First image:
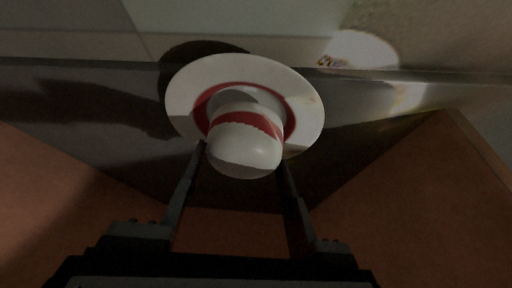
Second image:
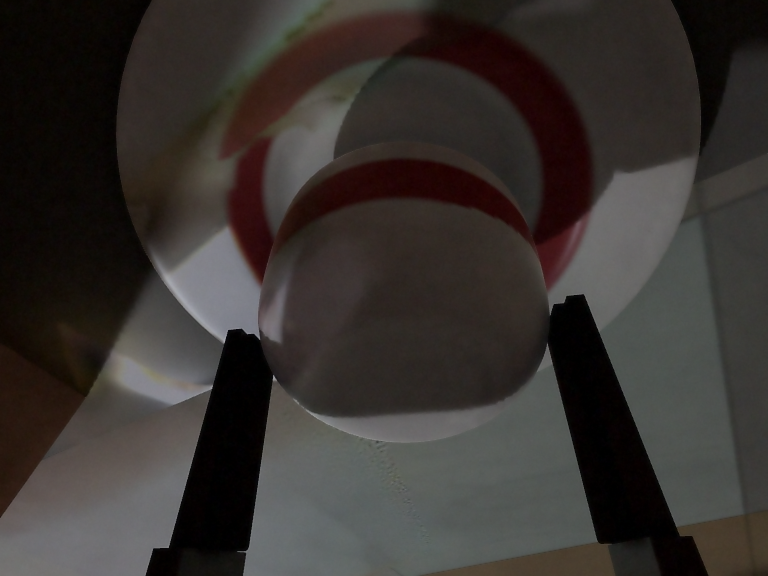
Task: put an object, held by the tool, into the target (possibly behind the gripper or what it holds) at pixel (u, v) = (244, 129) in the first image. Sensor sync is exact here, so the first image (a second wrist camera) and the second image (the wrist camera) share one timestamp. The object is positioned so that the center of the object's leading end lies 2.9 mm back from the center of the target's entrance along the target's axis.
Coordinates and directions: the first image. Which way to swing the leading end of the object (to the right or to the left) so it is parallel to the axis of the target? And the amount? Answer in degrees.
1° right
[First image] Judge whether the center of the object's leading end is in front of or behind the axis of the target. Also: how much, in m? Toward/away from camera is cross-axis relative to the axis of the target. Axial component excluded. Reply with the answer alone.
0.0073 m in front
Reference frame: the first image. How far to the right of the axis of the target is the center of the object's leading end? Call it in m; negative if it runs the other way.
0.0025
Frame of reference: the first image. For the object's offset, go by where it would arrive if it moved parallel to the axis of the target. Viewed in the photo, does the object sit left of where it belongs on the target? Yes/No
No
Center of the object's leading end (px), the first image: (247, 128)
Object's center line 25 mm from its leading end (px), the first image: (245, 147)
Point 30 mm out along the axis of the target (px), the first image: (241, 152)
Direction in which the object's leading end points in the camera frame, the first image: [0.06, -0.83, 0.56]
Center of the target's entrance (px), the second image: (401, 234)
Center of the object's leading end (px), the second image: (402, 260)
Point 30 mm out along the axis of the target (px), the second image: (403, 294)
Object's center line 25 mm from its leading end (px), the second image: (401, 312)
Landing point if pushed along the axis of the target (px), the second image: (402, 255)
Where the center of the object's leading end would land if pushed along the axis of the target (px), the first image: (247, 126)
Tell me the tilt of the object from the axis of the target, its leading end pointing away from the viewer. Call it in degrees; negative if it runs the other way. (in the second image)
-1
